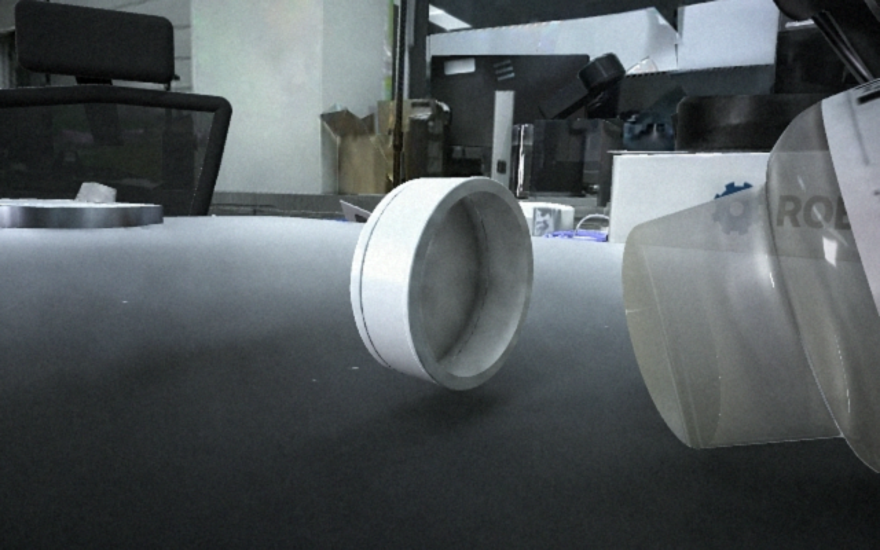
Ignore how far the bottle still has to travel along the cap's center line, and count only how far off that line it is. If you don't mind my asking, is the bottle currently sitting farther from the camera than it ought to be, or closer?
farther
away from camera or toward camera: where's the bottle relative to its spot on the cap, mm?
away from camera, 2.1 mm
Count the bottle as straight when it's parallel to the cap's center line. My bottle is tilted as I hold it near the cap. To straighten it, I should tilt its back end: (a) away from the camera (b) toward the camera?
a
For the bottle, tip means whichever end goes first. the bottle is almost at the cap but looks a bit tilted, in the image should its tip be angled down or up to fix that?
its tip should be angled up.
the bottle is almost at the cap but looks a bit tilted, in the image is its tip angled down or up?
its tip is angled down.
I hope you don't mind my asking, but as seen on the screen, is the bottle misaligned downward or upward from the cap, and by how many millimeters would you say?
Downward, 2.9 mm
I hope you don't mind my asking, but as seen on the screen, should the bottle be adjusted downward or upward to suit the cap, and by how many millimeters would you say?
Upward, 2.9 mm
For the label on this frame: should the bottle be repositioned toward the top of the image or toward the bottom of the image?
Top
